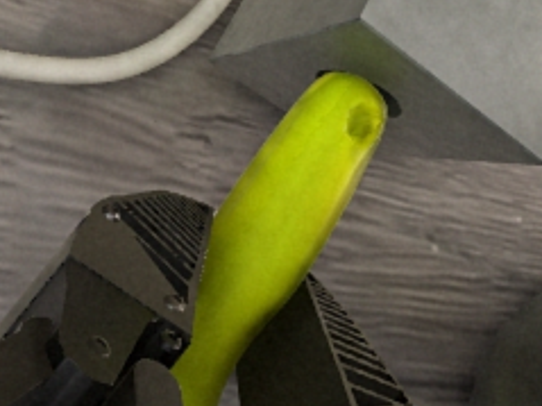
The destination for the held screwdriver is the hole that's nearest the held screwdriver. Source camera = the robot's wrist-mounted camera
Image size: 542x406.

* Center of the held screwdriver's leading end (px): (362, 83)
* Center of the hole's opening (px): (358, 94)
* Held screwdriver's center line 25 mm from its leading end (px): (312, 162)
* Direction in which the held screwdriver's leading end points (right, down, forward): [0.54, -0.79, 0.31]
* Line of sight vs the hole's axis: 71 degrees
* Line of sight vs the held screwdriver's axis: 72 degrees
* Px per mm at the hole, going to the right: 3.5
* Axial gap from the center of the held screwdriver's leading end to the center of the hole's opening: 0.7 mm
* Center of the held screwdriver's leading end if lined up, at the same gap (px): (357, 96)
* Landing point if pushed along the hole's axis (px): (363, 81)
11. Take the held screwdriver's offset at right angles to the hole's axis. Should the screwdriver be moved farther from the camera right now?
Yes
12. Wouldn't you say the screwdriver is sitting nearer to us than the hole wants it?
Yes
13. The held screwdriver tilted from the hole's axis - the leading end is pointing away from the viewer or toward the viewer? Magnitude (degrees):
2 degrees toward
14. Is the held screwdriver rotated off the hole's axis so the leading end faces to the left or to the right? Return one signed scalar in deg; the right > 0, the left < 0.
+7
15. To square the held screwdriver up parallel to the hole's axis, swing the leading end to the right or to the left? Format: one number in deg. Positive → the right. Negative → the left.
-7
